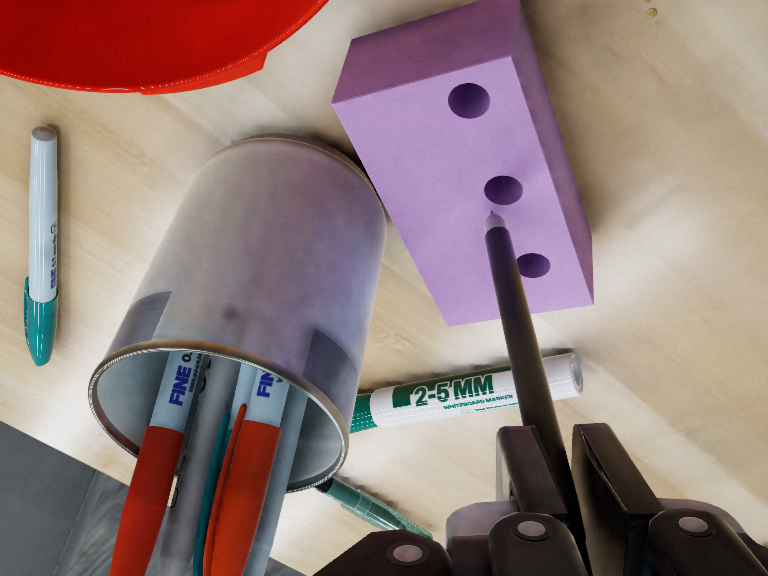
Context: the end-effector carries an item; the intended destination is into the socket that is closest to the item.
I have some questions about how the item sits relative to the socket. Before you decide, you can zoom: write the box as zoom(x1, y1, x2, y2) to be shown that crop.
zoom(420, 130, 570, 280)
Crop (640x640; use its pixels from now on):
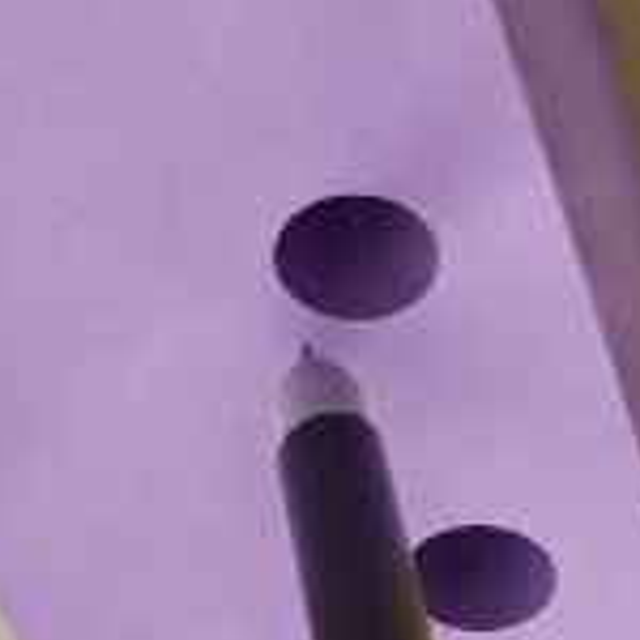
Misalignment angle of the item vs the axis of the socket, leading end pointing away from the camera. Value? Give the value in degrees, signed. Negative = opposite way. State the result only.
13
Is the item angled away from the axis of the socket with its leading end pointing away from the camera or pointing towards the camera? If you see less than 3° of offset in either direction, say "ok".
away
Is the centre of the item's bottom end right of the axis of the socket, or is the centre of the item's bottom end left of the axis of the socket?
left
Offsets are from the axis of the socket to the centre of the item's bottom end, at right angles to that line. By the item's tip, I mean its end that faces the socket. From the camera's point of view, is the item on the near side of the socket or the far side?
The far side.
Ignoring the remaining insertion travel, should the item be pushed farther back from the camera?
No.
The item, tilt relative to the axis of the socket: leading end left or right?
left
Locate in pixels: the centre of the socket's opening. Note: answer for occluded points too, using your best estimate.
(356, 258)
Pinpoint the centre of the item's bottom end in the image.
(304, 346)
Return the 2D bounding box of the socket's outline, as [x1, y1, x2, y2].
[273, 194, 439, 320]
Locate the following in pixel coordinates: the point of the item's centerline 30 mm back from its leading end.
(360, 585)
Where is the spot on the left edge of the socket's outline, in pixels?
(273, 253)
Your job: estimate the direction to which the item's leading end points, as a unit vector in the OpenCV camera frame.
[-0.01, -0.57, 0.82]
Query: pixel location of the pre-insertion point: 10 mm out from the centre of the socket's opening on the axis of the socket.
(348, 358)
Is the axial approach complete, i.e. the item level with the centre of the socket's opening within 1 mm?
yes
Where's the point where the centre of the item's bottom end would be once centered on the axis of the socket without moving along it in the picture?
(355, 265)
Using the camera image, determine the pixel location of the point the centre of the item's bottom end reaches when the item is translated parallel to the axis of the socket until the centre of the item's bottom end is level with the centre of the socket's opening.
(305, 339)
